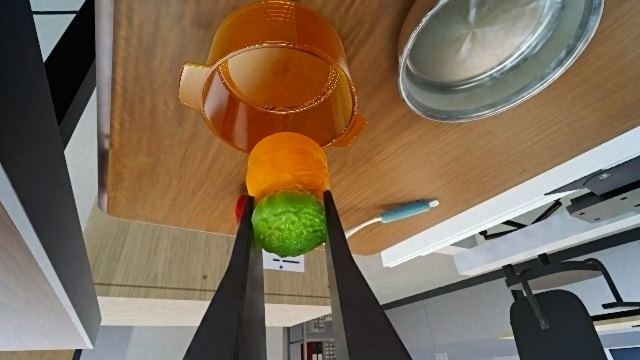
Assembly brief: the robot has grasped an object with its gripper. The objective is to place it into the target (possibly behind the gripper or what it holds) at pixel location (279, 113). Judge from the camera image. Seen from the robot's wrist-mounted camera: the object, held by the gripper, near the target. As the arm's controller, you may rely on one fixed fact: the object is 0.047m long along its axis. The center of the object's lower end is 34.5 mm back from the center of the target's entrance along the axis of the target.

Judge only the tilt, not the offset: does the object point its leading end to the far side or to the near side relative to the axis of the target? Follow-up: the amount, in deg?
Far side, 19°

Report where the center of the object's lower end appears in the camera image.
(288, 165)

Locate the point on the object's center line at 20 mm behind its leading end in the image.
(288, 192)

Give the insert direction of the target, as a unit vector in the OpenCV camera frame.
[-0.07, -0.84, 0.54]

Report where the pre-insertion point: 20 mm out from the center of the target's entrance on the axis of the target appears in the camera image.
(279, 142)

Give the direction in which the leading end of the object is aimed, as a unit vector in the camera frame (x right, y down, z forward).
[-0.08, -0.62, 0.78]

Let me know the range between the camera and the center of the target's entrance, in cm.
17.0 cm

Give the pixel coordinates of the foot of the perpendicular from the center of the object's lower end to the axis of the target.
(279, 165)

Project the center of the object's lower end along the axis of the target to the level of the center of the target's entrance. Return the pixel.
(287, 113)

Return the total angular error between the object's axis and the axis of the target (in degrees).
19°
